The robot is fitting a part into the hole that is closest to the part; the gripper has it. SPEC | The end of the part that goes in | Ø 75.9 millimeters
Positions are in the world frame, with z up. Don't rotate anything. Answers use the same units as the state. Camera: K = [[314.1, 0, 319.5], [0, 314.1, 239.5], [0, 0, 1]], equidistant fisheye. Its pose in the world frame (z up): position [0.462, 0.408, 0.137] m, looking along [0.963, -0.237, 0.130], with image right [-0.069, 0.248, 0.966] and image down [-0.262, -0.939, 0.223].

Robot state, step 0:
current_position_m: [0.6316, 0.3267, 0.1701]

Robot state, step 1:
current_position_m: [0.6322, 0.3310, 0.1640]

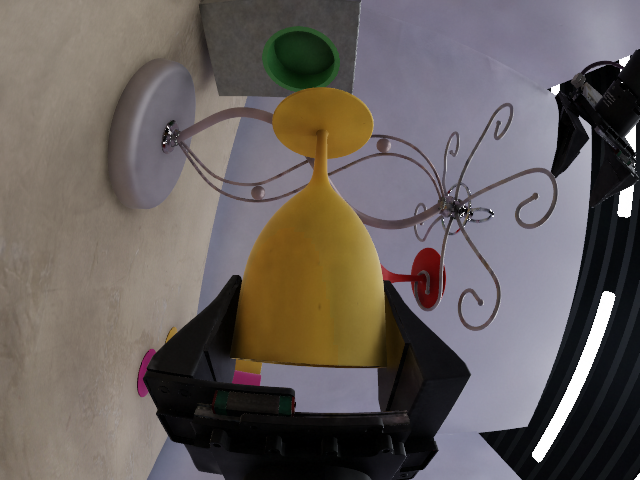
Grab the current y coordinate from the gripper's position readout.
0.3310 m
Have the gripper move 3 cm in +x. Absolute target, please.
[0.6622, 0.3310, 0.1640]
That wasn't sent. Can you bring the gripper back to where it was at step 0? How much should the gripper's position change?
[-0.0006, -0.0043, 0.0061]
